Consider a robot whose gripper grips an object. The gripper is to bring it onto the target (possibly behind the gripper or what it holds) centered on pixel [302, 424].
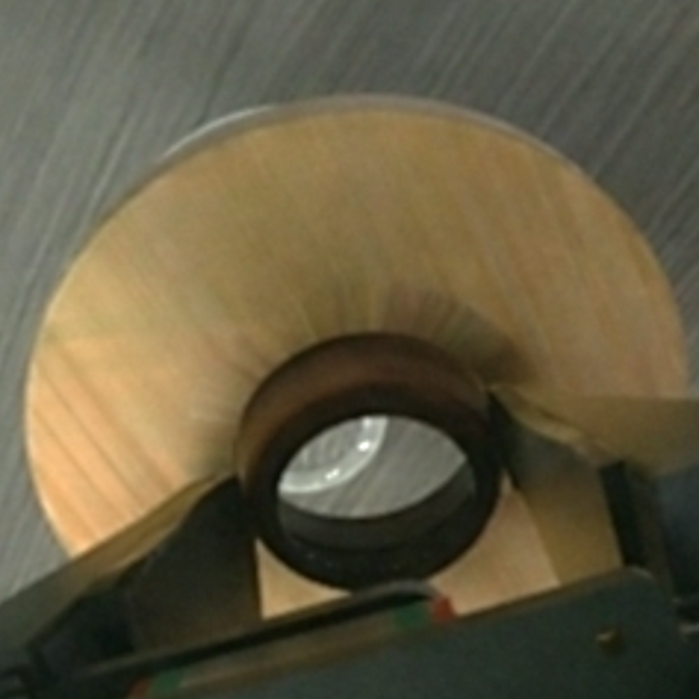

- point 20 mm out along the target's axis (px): (307,479)
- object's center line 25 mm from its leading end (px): (375,493)
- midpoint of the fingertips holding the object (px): (388,524)

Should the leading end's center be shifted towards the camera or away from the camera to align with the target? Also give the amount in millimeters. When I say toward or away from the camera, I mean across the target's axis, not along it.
away, 5 mm

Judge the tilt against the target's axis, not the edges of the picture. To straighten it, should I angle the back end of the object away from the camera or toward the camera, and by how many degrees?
Toward the camera, 2 degrees
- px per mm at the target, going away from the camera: 4.4
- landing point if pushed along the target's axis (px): (355,393)
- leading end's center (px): (360,415)
